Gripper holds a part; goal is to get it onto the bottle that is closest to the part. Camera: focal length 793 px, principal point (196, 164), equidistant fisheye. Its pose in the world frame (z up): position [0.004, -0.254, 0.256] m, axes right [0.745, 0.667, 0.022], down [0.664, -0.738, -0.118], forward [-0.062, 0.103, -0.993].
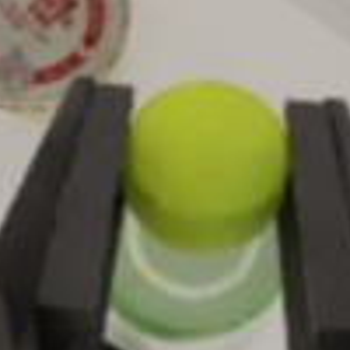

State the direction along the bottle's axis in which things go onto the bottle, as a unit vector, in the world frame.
[0.00, 0.00, -1.00]
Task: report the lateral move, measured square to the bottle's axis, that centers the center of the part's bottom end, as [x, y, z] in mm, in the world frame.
[4.7, -6.8, 0.0]
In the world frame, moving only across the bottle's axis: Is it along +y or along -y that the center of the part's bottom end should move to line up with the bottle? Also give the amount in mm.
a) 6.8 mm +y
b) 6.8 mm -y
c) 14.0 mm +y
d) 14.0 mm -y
b
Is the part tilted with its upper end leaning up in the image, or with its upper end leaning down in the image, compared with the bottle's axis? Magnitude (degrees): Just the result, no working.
23.2 degrees up
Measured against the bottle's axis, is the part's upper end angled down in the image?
No
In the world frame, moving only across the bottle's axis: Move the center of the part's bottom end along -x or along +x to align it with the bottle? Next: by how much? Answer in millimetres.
4.7 mm +x
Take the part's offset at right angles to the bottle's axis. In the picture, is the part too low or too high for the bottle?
It's too high in the picture.
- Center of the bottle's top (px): (195, 228)
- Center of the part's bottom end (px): (203, 181)
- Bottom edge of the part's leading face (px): (206, 255)
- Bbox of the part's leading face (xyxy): [123, 114, 282, 255]
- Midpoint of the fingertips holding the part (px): (206, 136)
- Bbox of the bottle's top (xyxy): [135, 169, 255, 287]
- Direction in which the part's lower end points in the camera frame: [-0.06, 0.50, 0.86]
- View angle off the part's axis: 29.1 degrees
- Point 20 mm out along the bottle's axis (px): (198, 224)
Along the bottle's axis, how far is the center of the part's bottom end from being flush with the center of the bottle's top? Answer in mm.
Unclear when looking along the axis: probably 4 to 22 mm. A look from the side would settle it.
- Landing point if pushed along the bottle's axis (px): (200, 189)
